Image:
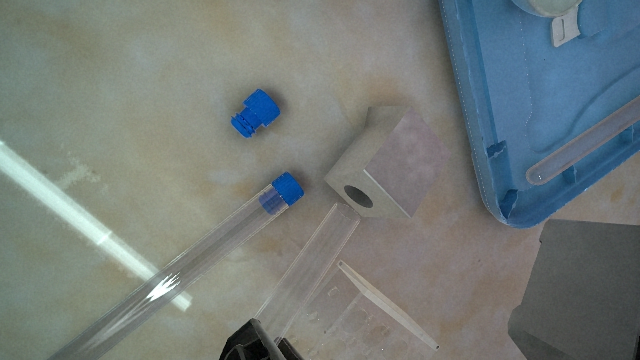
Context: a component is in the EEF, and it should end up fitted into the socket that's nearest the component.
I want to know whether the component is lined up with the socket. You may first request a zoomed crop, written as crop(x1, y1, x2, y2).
crop(230, 110, 420, 300)
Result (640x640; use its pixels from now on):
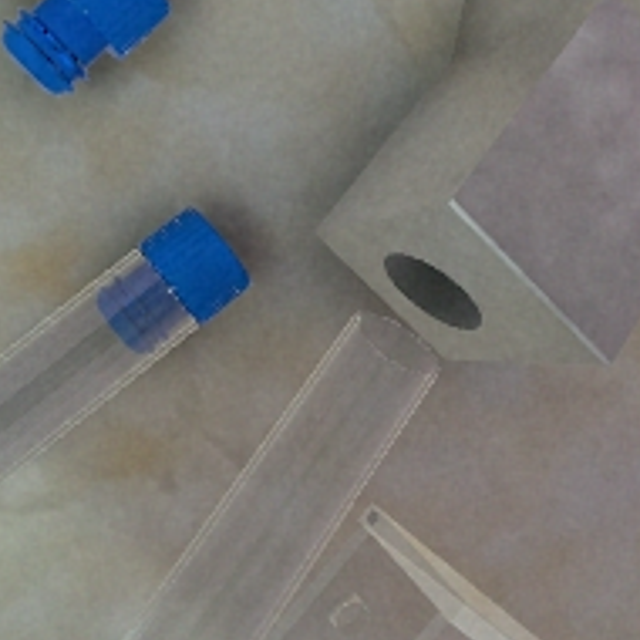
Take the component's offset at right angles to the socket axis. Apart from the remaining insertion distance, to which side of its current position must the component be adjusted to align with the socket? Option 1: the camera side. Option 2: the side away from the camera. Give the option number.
1
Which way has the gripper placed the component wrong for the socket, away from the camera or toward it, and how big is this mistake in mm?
Away from the camera, 6 mm.
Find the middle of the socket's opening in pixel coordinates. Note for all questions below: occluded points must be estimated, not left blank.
(431, 292)
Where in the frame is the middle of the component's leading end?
(395, 344)
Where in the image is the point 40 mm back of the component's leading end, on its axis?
(236, 575)
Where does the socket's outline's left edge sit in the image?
(384, 258)
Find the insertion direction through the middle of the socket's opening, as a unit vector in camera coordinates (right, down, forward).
[0.59, -0.73, 0.34]
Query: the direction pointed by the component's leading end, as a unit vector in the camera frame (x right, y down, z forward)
[0.57, -0.73, 0.39]
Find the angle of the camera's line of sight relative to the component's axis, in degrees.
69°
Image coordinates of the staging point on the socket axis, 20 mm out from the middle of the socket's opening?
(353, 400)
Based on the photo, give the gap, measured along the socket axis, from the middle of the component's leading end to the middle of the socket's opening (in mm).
8 mm
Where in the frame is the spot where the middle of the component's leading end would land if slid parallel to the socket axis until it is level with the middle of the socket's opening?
(424, 304)
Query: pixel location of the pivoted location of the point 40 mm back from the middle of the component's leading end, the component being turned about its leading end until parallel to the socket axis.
(230, 572)
